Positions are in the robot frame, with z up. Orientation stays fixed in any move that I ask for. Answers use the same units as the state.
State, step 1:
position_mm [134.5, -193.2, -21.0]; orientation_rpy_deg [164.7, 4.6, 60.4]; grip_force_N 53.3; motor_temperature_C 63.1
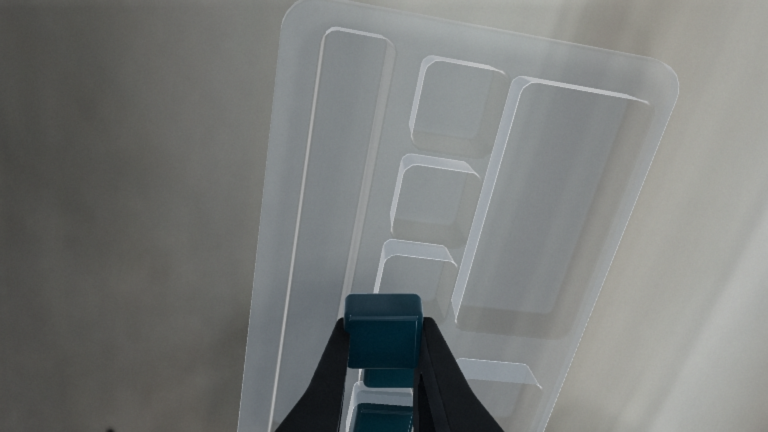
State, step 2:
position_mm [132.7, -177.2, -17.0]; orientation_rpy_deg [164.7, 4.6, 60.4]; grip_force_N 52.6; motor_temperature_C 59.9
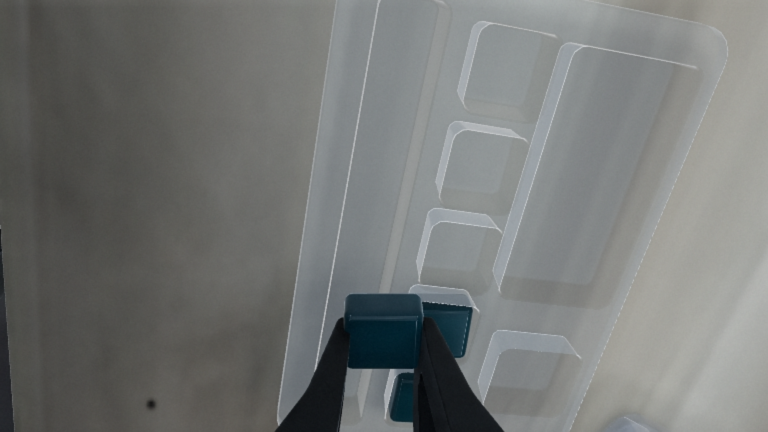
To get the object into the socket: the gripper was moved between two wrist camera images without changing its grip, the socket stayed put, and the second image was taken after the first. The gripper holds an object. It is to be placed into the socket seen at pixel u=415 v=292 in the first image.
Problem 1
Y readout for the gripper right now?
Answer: -177.2 mm

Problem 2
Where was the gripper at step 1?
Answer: [134.5, -193.2, -21.0]

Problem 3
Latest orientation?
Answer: [164.7, 4.6, 60.4]
